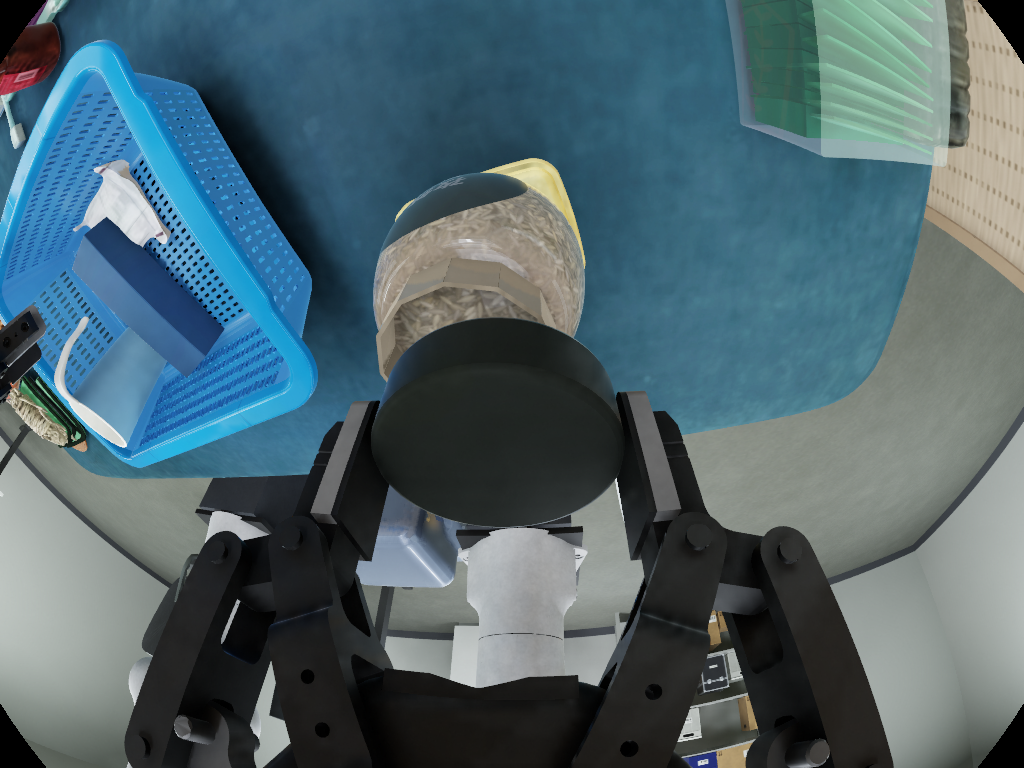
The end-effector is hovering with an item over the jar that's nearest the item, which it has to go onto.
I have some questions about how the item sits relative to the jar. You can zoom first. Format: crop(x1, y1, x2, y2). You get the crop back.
crop(280, 120, 680, 520)
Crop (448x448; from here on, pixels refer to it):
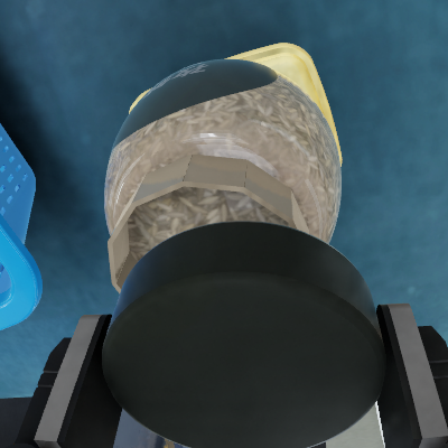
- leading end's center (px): (245, 326)
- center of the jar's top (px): (207, 273)
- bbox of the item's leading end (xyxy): [120, 218, 373, 400]
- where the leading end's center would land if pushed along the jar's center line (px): (248, 282)

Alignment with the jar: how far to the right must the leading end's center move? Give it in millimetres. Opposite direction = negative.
-11.4

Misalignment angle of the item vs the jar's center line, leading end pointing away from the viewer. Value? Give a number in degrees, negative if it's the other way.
-0.2

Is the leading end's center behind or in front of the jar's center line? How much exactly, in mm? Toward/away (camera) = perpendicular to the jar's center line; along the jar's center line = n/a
behind, 1.4 mm

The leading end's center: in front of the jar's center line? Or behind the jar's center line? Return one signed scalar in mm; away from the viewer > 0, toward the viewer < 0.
1.4
